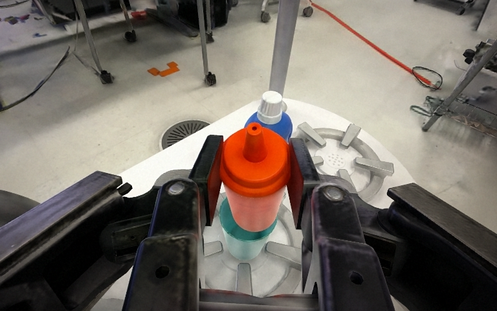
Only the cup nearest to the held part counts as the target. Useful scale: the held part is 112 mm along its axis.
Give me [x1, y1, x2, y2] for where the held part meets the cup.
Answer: [110, 61, 360, 311]
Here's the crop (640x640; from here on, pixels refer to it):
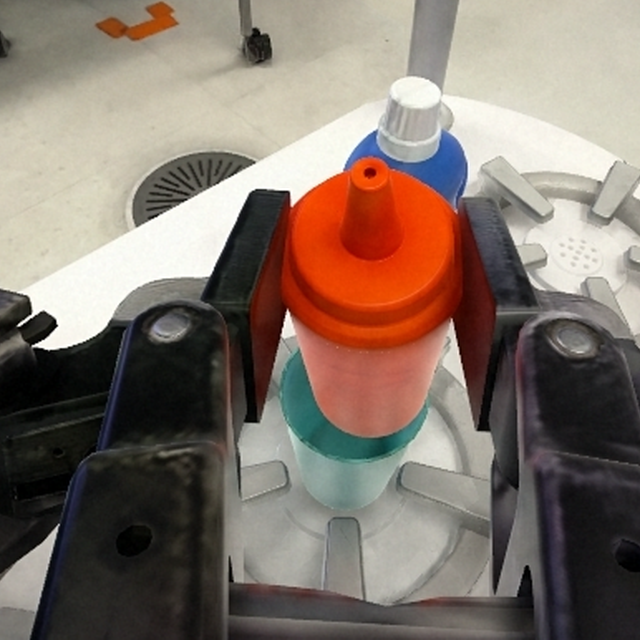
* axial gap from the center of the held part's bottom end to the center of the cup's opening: 15.5 mm
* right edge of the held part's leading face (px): (428, 386)

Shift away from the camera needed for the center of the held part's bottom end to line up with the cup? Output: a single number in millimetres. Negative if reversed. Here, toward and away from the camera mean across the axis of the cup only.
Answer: 3.9

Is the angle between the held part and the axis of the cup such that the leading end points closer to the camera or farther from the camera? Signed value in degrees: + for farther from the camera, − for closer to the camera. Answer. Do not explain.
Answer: 13
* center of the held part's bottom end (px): (370, 378)

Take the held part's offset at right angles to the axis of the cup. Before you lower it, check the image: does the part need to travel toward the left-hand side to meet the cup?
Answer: Yes

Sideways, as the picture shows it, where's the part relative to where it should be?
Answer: Too far right
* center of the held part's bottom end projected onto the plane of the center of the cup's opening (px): (366, 401)
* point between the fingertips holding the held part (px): (370, 237)
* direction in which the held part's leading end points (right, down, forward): [0.02, 0.46, 0.89]
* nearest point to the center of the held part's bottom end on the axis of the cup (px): (357, 364)

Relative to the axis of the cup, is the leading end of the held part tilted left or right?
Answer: right

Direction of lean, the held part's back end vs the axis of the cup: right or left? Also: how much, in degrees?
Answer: 2° left
